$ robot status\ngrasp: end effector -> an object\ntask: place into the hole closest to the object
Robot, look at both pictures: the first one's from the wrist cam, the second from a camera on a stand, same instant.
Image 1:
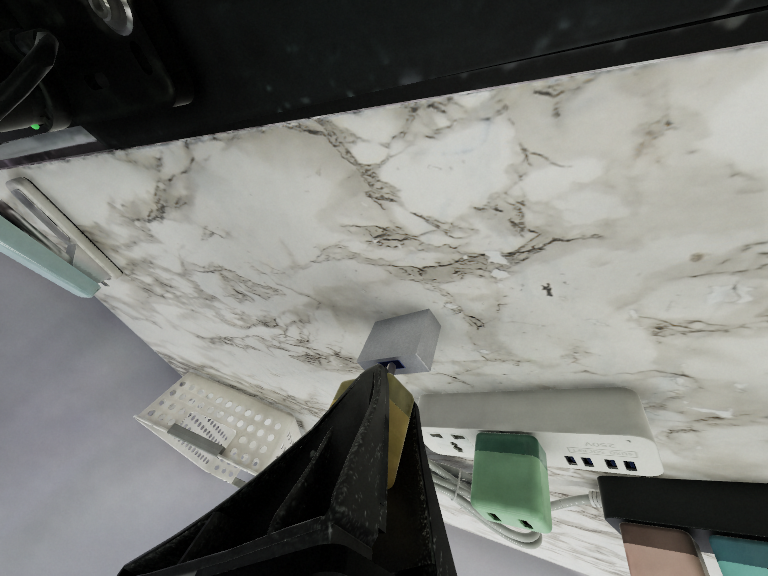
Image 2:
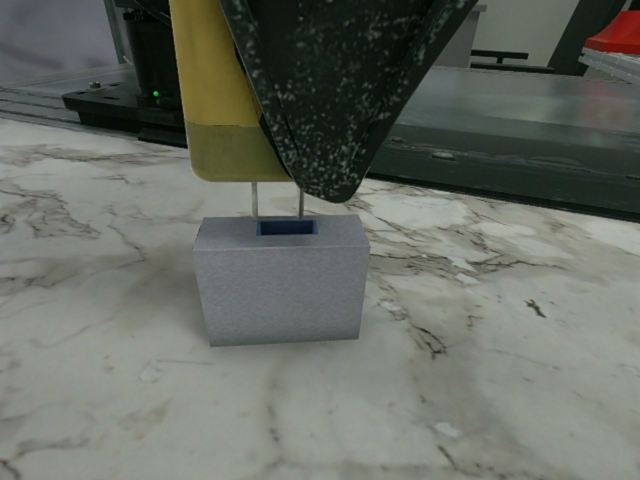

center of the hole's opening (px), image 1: (391, 365)
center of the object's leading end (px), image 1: (385, 365)
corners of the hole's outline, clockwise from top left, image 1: (378, 362), (398, 360), (404, 367), (385, 369)
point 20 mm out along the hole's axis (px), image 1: (380, 394)
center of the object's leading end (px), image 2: (277, 219)
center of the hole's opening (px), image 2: (287, 227)
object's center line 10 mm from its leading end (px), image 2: (277, 187)
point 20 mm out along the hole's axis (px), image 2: (285, 160)
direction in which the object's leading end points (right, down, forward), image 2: [-0.07, 0.85, 0.53]
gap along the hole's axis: 2 mm
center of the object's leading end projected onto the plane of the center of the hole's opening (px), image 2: (277, 223)
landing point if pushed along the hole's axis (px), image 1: (386, 363)

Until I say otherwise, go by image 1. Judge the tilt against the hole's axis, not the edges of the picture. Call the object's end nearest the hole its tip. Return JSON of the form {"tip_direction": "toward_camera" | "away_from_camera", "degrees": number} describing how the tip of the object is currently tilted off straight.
{"tip_direction": "away_from_camera", "degrees": 2.1}

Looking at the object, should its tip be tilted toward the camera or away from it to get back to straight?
toward

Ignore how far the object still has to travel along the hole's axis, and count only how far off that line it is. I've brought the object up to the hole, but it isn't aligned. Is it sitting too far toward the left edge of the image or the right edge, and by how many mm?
The left edge, 3 mm

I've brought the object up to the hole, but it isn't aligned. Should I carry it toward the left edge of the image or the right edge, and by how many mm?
The right edge, 3 mm

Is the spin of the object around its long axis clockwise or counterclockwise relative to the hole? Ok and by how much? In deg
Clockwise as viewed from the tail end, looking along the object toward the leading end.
4.4° counterclockwise

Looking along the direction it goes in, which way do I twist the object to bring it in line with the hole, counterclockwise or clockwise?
Twist it 4.4° clockwise.

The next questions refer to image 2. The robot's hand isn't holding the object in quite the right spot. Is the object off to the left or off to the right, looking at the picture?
It's off to the left.

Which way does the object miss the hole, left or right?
left
